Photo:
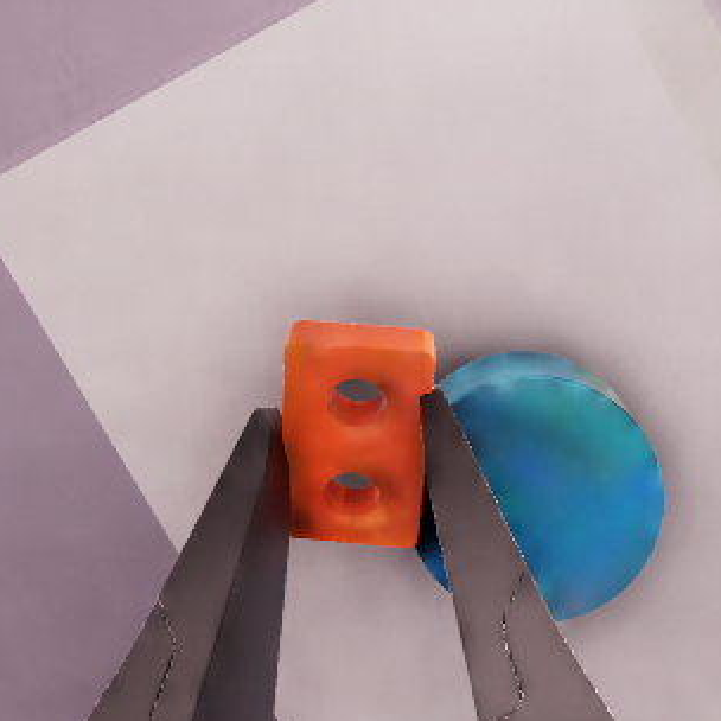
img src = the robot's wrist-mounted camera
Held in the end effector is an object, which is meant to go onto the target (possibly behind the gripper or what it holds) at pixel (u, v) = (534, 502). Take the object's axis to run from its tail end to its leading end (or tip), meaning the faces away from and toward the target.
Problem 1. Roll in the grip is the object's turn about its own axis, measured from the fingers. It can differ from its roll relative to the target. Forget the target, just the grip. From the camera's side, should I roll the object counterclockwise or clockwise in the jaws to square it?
counterclockwise

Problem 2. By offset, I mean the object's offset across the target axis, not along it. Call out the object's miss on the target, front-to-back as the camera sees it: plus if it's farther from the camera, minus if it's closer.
-25.4 mm

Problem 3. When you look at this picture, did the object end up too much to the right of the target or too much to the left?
left

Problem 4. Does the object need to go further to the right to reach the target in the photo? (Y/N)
Y

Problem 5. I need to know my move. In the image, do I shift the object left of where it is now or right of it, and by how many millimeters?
Right of it, 31.6 mm

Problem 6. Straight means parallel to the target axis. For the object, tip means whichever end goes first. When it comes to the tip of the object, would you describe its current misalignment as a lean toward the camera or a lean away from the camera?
Toward

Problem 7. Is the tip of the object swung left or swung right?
It's swung right.

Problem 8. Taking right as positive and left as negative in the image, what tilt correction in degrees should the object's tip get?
-3.6°

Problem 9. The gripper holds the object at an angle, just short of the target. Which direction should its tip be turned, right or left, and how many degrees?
Left, 3.6 degrees
